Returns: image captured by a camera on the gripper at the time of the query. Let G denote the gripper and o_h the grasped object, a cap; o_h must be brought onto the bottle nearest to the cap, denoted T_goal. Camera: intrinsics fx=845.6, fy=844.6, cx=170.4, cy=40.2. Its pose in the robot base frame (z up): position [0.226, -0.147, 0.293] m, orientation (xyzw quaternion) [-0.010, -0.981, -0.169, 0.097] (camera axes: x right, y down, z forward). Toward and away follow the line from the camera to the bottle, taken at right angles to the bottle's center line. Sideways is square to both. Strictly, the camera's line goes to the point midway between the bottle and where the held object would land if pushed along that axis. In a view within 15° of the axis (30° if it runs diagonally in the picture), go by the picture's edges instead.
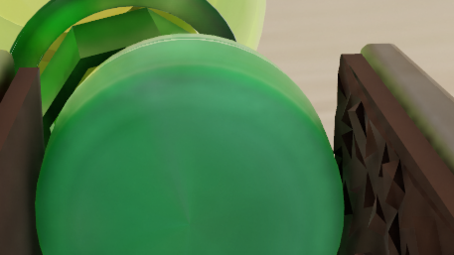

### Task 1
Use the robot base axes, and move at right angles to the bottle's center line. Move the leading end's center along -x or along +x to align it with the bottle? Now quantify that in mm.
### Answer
+x, 3.8 mm
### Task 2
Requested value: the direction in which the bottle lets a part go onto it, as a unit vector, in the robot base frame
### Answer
[0.00, 0.00, -1.00]
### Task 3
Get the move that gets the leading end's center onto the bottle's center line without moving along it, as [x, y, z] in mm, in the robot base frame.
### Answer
[3.8, 0.2, 0.0]
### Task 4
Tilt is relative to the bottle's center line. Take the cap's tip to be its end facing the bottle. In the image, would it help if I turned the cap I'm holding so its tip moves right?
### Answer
No
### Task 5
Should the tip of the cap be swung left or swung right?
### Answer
It should be swung left.
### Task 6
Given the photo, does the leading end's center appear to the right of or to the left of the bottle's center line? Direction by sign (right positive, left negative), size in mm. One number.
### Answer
+3.6
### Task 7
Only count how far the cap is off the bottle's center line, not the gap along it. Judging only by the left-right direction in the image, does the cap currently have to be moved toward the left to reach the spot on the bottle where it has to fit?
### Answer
Yes
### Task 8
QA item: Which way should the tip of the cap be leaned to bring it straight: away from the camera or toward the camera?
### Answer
The tip should be leaned 10° toward the camera.
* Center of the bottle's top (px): (143, 137)
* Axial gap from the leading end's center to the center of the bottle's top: 7.1 mm
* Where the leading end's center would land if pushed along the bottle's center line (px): (174, 133)
